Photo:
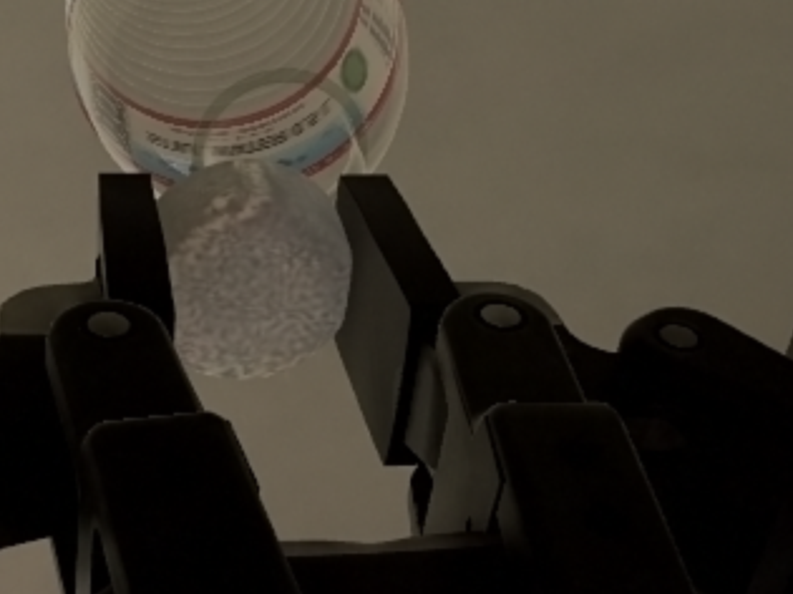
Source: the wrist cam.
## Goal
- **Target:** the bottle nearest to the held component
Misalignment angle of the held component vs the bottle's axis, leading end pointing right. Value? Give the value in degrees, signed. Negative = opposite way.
0
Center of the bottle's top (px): (292, 184)
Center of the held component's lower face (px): (239, 251)
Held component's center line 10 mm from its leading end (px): (249, 290)
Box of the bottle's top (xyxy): [217, 114, 366, 250]
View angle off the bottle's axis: 29 degrees
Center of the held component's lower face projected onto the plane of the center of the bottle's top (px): (223, 193)
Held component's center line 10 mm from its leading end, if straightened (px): (249, 290)
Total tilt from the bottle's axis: 1 degree
